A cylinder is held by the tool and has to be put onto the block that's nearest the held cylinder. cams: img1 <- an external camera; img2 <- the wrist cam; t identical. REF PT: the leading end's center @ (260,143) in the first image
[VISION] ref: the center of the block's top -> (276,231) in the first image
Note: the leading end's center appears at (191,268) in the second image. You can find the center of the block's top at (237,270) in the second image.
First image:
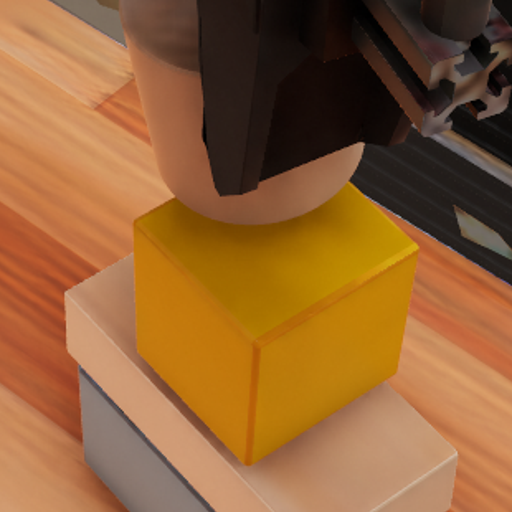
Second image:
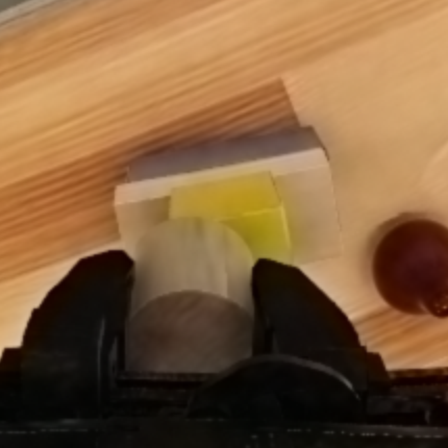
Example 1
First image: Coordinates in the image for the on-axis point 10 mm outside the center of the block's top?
(279,181)

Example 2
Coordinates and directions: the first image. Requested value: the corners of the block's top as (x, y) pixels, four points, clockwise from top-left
(128,218), (293,126), (424,245), (256,347)

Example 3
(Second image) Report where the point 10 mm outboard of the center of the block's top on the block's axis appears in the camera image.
(239,288)

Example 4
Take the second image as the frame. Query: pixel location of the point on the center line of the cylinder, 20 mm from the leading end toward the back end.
(191,318)

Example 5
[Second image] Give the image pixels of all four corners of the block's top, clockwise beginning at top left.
(167,226), (284,204), (303,311), (191,332)

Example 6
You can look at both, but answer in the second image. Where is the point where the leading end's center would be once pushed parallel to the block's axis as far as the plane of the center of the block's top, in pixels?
(190,259)

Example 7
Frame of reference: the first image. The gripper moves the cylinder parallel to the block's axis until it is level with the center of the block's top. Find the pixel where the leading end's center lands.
(259,170)

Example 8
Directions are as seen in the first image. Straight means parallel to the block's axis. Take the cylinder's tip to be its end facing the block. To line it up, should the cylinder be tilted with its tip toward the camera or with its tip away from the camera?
Tilt it 5° with its tip toward the camera.

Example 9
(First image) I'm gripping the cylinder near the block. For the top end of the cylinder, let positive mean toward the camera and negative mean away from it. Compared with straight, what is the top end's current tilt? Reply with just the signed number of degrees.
5

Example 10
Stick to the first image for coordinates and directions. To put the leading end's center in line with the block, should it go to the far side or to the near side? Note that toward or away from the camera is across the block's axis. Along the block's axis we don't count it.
near side

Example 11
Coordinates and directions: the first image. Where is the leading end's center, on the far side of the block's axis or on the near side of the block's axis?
far side

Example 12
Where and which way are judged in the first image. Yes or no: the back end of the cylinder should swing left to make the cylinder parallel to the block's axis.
no

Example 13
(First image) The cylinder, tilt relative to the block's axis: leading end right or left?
right

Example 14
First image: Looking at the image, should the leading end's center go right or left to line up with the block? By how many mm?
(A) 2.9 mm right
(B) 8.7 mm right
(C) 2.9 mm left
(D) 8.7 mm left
A

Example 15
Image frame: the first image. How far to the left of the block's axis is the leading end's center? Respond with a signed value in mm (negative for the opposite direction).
2.9

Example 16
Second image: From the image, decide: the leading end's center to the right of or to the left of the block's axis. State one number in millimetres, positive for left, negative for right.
10.9
